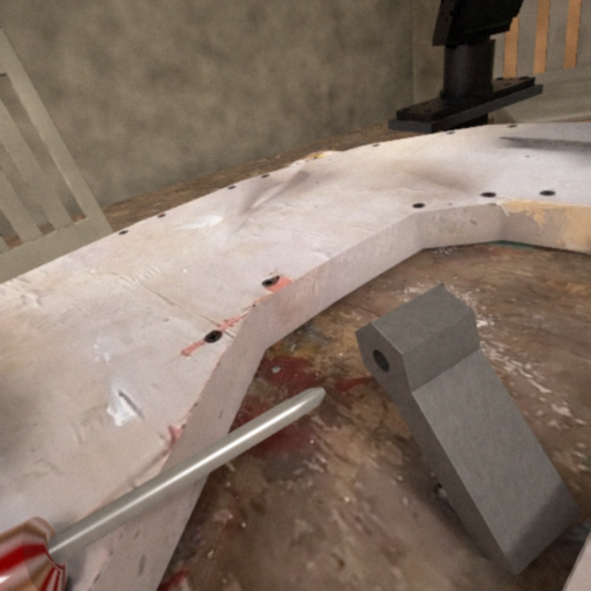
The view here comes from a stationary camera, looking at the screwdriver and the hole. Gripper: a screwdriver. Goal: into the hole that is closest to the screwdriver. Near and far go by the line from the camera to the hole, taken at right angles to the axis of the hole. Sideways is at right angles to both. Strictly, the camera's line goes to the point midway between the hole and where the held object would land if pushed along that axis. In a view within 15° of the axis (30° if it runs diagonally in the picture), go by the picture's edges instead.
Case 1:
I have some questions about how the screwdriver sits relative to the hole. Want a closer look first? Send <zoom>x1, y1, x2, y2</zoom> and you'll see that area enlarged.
<zoom>190, 260, 420, 490</zoom>
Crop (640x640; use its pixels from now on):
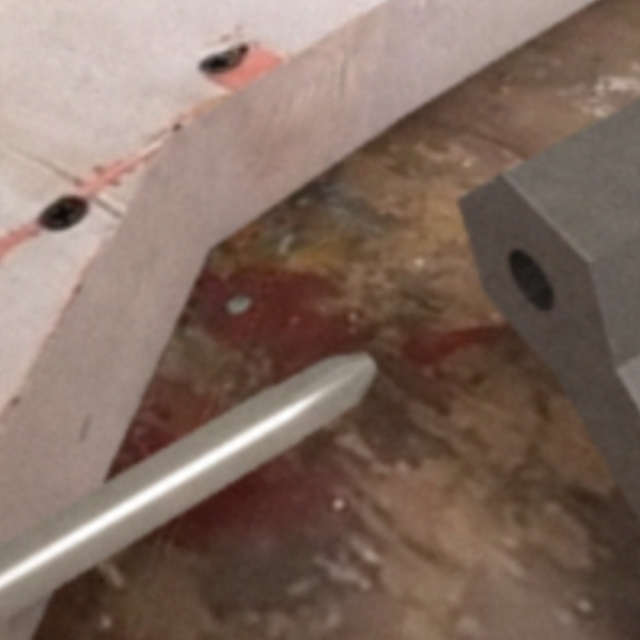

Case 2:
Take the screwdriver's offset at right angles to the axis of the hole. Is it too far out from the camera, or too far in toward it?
Too far in toward the camera, 2 mm.

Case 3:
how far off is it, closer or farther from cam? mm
closer, 2 mm

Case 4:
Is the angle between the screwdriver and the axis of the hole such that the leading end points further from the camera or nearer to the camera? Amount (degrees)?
Nearer, 1°

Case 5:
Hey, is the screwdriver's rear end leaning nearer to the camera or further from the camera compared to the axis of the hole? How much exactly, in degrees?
Further, 1°

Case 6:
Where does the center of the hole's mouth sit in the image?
[531, 280]

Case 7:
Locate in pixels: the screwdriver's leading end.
[372, 361]

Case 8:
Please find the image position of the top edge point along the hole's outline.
[511, 250]

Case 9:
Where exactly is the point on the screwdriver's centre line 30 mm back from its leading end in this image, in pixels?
[102, 522]

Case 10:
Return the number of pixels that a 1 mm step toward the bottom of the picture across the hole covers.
9.5

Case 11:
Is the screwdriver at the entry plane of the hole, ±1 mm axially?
No

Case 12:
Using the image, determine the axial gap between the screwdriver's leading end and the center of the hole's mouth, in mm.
21 mm

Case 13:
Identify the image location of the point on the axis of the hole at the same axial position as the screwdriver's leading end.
[372, 374]

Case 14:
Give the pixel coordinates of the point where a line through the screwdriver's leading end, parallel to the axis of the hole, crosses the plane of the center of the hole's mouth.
[533, 267]
